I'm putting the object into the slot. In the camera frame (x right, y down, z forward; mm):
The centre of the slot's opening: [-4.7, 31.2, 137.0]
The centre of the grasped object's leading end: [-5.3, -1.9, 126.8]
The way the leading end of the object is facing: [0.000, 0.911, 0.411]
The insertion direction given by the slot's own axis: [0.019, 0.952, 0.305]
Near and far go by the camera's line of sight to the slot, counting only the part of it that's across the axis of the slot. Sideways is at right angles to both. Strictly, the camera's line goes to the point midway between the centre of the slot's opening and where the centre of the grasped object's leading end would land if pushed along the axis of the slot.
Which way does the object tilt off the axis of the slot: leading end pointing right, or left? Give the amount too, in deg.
Left, 1°
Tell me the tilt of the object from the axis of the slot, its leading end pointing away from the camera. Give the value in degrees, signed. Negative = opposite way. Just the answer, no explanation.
7
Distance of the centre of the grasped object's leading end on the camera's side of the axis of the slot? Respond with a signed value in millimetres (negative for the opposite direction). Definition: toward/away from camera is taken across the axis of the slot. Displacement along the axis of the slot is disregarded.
-0.4
